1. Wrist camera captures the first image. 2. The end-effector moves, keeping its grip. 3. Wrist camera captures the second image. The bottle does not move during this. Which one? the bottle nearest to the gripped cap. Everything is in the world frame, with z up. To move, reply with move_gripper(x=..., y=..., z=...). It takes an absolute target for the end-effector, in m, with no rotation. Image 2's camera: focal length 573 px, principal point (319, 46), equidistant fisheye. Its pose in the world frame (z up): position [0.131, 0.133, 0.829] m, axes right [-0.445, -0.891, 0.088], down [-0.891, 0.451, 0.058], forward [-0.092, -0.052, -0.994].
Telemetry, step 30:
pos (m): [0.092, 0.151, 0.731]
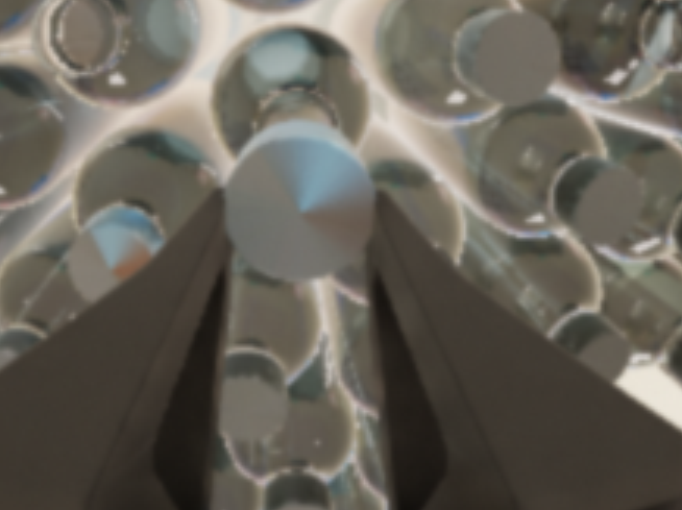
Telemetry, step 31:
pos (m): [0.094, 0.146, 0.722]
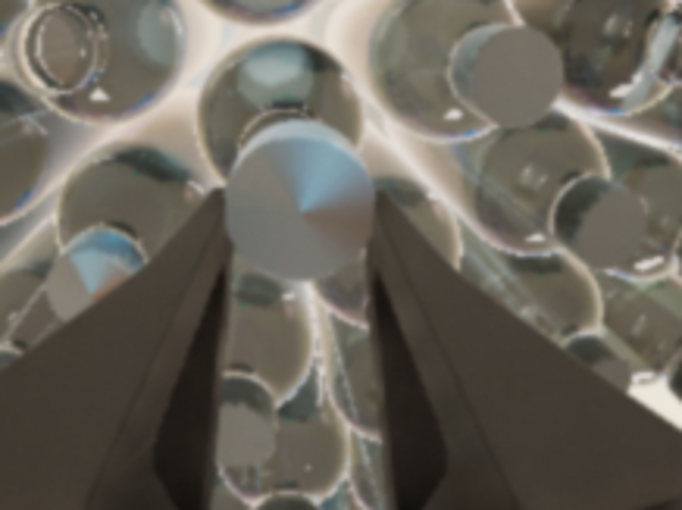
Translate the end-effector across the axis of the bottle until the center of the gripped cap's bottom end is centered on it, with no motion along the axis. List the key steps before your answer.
Now at [0.094, 0.146, 0.722]
Move by [-0.002, 0.003, 0.000]
x: 0.094 - 0.002 = 0.092
y: 0.146 + 0.003 = 0.149
z: 0.722 + 0.000 = 0.722
Answer: move_gripper(x=0.092, y=0.149, z=0.722)
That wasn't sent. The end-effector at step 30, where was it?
[0.092, 0.151, 0.731]
